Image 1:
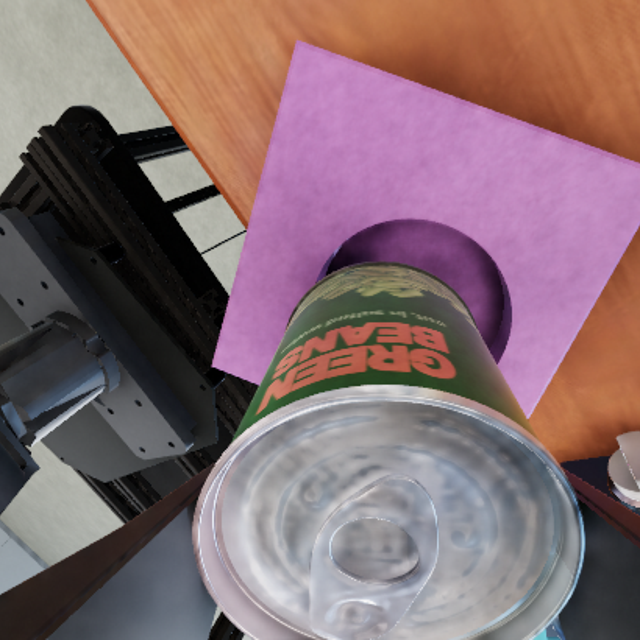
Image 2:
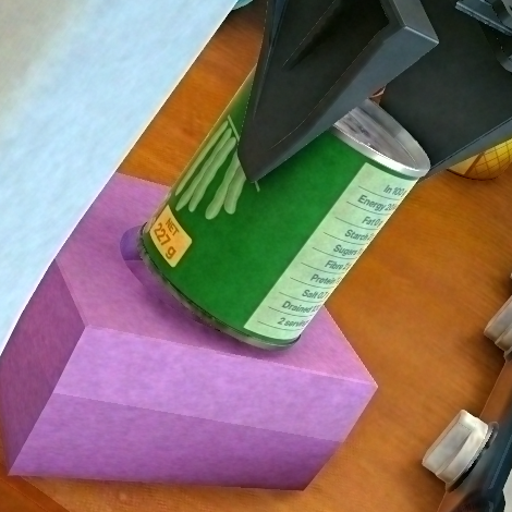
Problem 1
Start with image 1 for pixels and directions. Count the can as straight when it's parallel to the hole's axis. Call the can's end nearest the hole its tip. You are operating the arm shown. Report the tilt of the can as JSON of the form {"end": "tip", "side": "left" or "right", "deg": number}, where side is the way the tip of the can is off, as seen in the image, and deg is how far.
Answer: {"end": "tip", "side": "left", "deg": 7}

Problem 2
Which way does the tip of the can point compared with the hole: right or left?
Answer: Left

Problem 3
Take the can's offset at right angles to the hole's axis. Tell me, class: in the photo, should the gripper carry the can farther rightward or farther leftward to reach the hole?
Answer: It should carry it farther rightward.

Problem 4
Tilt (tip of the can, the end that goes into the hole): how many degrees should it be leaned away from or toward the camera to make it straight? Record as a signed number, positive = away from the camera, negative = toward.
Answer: 2°

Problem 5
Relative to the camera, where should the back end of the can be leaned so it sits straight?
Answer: Toward the camera

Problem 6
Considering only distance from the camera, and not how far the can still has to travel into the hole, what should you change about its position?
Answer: Move it closer to the camera
